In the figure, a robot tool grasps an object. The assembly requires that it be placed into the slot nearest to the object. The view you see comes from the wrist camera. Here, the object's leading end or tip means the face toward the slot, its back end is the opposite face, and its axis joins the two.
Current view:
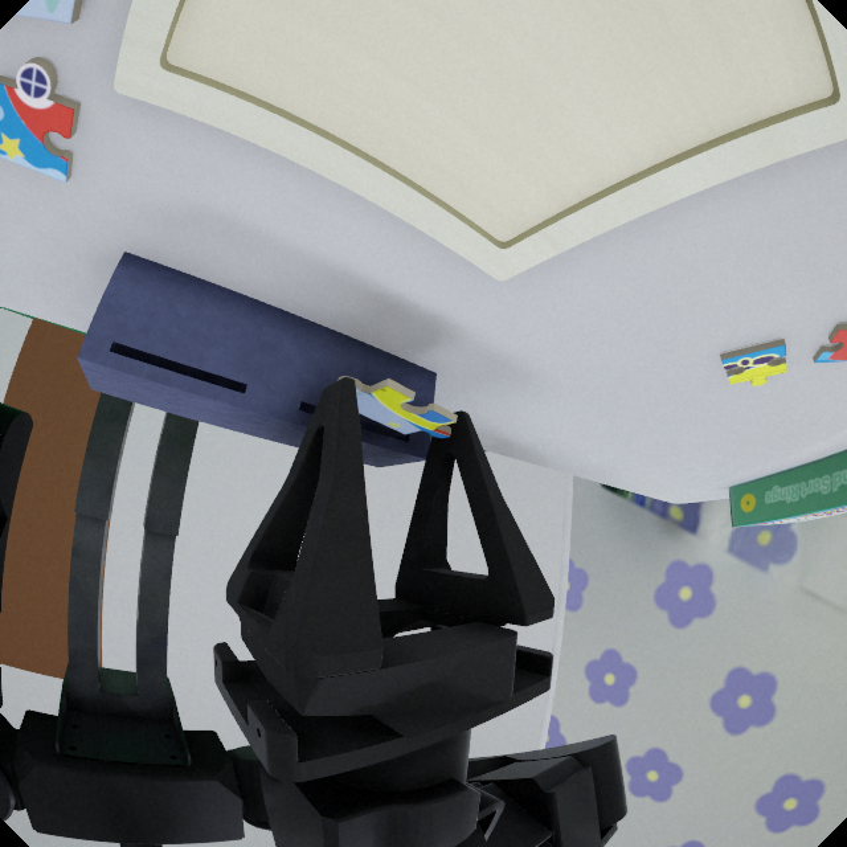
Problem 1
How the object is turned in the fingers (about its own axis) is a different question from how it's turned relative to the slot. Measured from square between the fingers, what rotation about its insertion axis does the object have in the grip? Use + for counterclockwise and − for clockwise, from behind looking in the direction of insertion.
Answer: -11°

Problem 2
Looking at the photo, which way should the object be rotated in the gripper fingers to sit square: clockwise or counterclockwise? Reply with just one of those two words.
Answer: counterclockwise

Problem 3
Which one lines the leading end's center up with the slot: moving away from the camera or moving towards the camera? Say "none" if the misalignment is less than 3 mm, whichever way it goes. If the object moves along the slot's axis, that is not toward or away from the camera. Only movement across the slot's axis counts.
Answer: Towards

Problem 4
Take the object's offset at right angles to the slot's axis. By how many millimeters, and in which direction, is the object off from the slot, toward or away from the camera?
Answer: 4 mm away from the camera

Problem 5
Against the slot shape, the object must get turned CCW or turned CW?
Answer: CCW

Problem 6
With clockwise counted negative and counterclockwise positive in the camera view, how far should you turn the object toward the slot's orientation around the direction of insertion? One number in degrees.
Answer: +7°
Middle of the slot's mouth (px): [358, 423]
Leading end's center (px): [375, 417]
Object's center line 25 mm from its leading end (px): [417, 403]
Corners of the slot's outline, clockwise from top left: [300, 401], [409, 434], [408, 442], [299, 410]
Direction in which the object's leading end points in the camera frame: [-0.64, 0.16, 0.75]

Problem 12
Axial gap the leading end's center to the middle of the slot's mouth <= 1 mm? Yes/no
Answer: No
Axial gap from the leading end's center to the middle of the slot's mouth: 6 mm
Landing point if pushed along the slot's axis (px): [366, 420]
